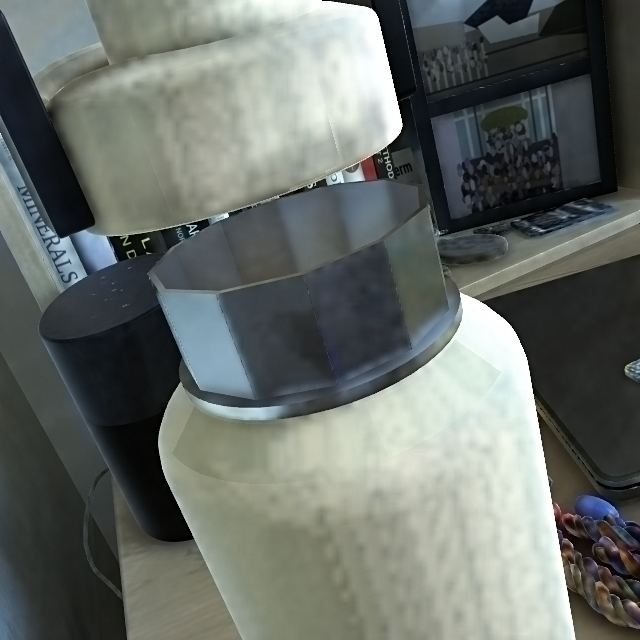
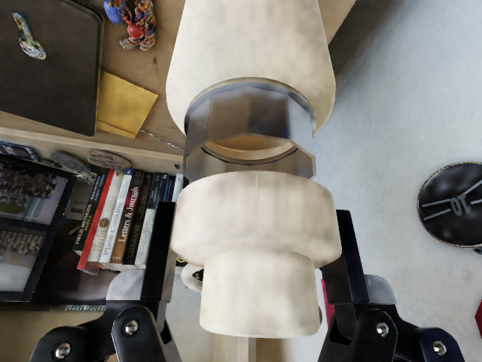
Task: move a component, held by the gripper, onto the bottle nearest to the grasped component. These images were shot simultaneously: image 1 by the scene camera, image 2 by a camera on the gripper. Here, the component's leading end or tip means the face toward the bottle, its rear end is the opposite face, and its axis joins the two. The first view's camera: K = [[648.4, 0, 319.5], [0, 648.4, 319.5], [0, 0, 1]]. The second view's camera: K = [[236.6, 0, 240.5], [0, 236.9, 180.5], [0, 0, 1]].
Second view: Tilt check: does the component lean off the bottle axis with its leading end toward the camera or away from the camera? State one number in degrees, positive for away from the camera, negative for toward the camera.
-1
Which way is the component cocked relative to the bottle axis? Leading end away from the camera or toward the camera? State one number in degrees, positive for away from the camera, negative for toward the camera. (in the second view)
-1
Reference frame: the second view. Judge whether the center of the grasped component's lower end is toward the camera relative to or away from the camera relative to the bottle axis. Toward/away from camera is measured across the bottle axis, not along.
away
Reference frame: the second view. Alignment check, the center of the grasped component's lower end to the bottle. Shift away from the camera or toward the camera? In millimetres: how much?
5.3 mm toward
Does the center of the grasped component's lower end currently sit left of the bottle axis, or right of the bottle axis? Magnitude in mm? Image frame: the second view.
2.9 mm right
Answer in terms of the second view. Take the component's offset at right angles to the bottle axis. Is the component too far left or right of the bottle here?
right
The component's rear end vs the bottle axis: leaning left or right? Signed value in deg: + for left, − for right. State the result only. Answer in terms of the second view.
1
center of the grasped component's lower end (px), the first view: (243, 174)
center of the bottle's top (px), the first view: (286, 229)
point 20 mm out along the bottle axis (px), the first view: (258, 139)
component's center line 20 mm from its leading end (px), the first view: (212, 79)
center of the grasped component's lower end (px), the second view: (254, 205)
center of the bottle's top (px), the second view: (248, 174)
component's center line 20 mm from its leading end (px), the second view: (254, 249)
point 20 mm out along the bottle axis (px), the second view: (248, 214)
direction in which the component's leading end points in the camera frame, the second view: [0.03, -0.90, 0.44]
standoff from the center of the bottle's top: 13.7 mm
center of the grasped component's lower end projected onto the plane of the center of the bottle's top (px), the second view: (254, 179)
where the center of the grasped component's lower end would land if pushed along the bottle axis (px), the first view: (263, 232)
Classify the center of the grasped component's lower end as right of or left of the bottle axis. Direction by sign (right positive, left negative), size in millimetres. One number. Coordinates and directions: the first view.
-5.2
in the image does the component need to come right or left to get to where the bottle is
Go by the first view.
right
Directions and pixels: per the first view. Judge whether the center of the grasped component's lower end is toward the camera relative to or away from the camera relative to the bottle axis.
away
